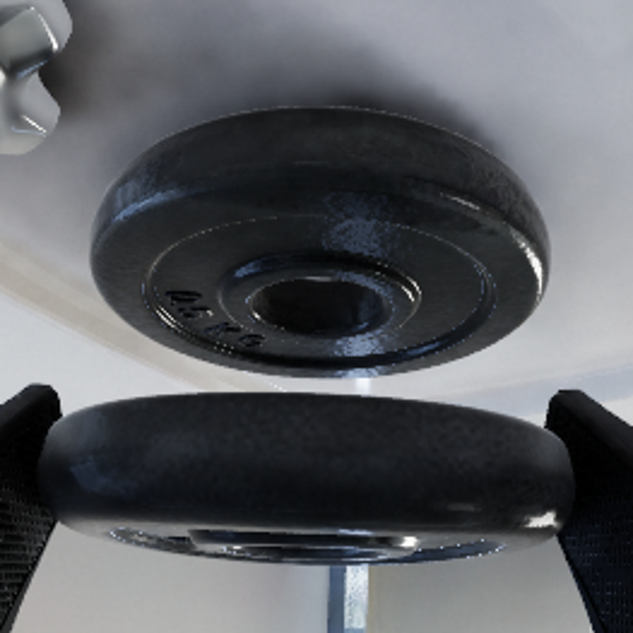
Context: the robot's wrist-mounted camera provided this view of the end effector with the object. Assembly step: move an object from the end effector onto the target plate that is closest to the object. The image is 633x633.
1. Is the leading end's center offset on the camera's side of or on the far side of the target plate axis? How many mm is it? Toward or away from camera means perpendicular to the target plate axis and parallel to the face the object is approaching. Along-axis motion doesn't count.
camera's side, 0.3 mm
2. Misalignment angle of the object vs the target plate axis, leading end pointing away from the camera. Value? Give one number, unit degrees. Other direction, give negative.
+1
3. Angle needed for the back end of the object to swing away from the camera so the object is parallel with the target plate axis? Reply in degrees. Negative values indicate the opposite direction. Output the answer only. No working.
+1
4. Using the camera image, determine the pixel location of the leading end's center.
[306, 466]
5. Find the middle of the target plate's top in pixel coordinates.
[315, 313]
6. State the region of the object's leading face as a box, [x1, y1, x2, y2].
[51, 386, 564, 503]
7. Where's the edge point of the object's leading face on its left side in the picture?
[65, 447]
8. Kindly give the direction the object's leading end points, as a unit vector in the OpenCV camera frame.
[0.04, -0.84, 0.54]
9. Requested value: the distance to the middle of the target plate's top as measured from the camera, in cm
13.1 cm
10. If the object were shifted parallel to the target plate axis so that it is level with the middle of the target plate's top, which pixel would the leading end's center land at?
[313, 313]
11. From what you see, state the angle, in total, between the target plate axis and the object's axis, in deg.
2 degrees
